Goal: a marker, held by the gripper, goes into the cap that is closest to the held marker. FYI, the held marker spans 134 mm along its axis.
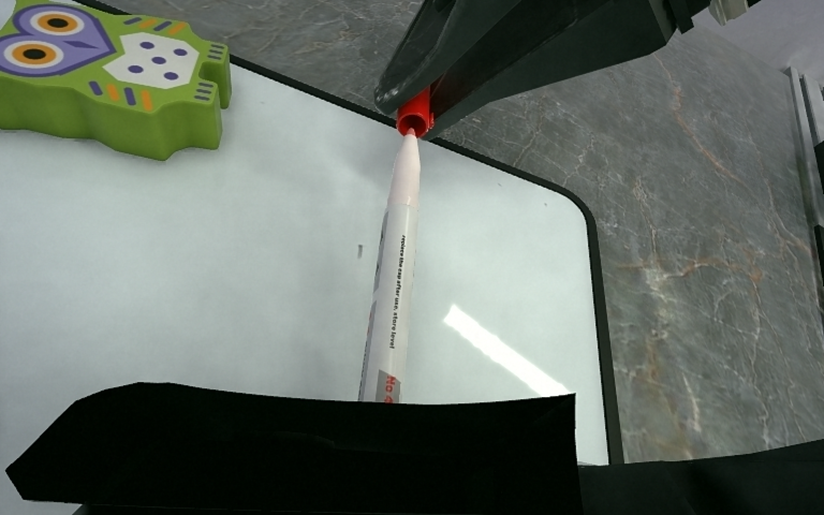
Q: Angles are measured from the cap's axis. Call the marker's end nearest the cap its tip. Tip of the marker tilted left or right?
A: Right

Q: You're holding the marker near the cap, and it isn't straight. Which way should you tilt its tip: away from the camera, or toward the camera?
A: away

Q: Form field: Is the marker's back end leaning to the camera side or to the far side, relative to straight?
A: The back end leans 7° to the far side.

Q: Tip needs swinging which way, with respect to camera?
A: Away from the camera.
